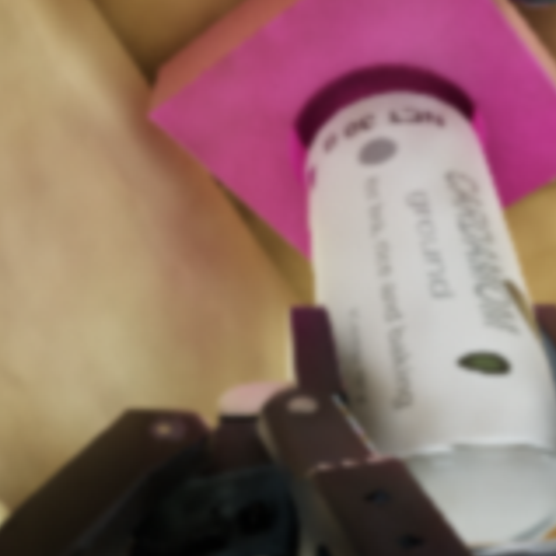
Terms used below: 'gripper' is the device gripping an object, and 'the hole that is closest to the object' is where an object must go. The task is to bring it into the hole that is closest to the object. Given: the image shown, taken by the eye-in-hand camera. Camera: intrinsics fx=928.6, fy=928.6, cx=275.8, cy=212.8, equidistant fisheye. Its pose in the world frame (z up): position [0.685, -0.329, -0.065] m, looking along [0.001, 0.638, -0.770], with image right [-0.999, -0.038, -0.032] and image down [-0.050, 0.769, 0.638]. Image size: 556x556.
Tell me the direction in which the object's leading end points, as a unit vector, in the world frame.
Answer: [0.06, -0.02, -1.00]
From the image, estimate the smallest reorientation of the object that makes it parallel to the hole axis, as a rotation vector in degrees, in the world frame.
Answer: [1, 4, 0]
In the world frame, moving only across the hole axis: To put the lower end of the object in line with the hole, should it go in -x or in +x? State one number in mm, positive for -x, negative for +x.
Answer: -1.3
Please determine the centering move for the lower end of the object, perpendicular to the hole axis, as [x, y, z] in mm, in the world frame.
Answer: [1.3, -1.9, 0.0]
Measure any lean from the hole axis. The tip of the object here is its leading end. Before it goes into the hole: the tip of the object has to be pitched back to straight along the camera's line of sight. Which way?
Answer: Away from the lens
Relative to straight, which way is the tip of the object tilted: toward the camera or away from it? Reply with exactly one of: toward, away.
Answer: toward
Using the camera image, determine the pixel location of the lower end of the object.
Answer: [393, 163]
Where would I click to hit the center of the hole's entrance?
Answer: [387, 148]
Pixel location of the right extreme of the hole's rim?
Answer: [485, 138]
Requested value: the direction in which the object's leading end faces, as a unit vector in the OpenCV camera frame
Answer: [-0.03, -0.65, 0.76]
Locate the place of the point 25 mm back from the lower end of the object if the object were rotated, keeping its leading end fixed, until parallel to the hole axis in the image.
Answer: [401, 236]
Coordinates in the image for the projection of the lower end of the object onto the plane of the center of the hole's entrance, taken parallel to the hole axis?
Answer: [392, 155]
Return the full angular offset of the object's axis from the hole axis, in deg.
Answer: 4
